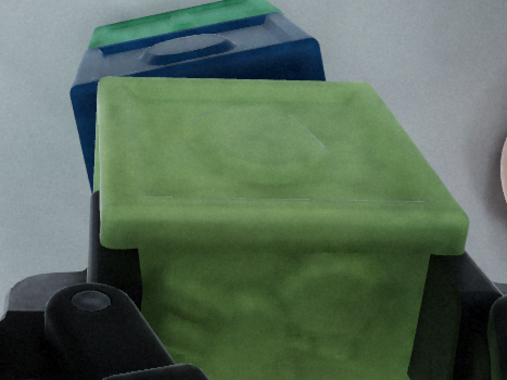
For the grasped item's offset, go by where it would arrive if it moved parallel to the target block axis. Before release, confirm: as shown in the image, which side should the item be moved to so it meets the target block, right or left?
Left
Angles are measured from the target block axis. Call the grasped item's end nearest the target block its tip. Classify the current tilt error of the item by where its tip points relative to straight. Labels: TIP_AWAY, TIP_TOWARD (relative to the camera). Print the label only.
TIP_TOWARD
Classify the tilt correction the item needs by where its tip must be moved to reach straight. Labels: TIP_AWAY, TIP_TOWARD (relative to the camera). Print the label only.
TIP_AWAY
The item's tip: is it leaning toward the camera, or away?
toward
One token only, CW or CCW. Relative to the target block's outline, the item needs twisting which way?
CCW
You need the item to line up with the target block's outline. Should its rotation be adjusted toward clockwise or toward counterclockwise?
It should be adjusted toward counterclockwise.
